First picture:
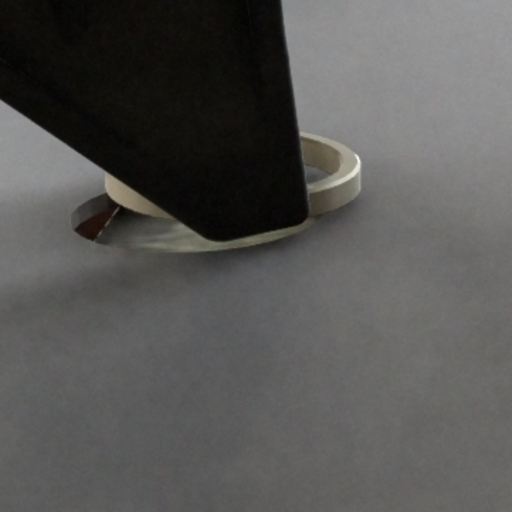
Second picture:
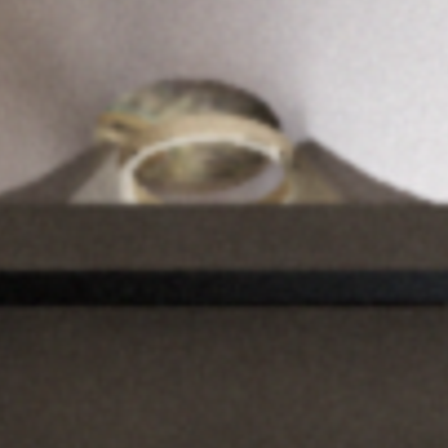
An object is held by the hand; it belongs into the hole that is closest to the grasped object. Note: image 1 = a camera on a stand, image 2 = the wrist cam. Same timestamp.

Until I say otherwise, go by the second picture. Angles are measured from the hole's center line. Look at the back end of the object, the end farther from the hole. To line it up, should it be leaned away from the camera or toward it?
Toward it
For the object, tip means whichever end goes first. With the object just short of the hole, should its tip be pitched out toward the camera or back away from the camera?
Back away from the camera
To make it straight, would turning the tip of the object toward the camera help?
No
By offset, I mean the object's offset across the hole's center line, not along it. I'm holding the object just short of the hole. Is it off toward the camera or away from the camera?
It's off away from the camera.
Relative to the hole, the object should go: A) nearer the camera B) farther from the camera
A
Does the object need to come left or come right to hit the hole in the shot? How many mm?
Left, 3.3 mm
